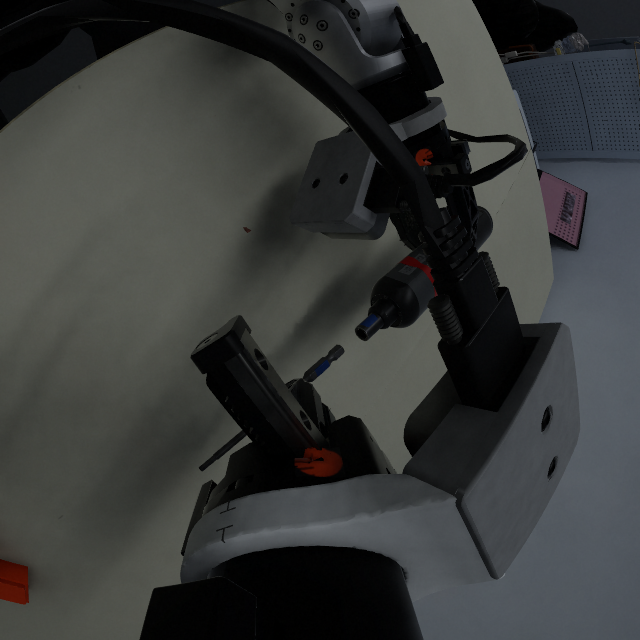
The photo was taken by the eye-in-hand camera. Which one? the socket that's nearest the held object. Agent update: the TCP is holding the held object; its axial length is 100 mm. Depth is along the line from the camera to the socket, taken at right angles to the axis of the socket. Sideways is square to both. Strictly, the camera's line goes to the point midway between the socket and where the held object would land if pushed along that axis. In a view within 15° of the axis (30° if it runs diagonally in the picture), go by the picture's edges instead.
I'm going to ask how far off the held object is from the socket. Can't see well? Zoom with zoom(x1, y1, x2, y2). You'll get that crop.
zoom(280, 280, 380, 380)
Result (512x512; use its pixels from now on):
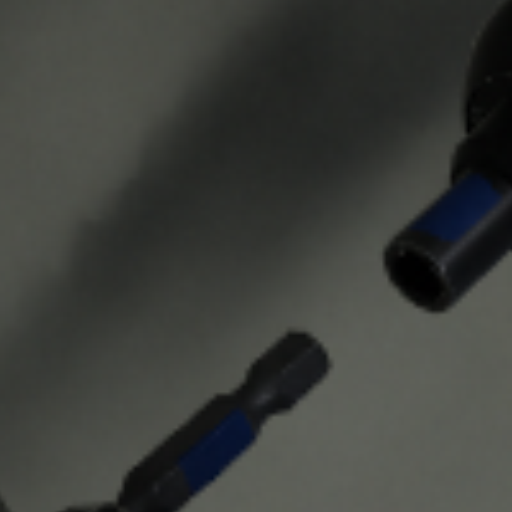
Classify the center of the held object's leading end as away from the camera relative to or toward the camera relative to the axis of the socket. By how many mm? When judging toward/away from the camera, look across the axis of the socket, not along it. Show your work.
Leading end at (312, 350), socket at (416, 277)
Gap along the axis ≈ 13.6 mm
Pushed straight in, it lands at (390, 279)
Its miss has a component of 20.7 px away from the camera
Scale that way ≈ 4.56 px/mm
Offset = 20.7 / 4.56 = 4.5 mm
Answer: 4.5 mm away
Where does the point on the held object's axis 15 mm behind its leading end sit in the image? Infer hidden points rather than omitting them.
(218, 434)
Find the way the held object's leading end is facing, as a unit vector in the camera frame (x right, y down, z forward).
[0.69, -0.56, 0.45]
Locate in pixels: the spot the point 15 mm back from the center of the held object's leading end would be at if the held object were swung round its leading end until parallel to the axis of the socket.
(219, 433)
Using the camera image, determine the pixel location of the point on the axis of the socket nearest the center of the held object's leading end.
(338, 350)
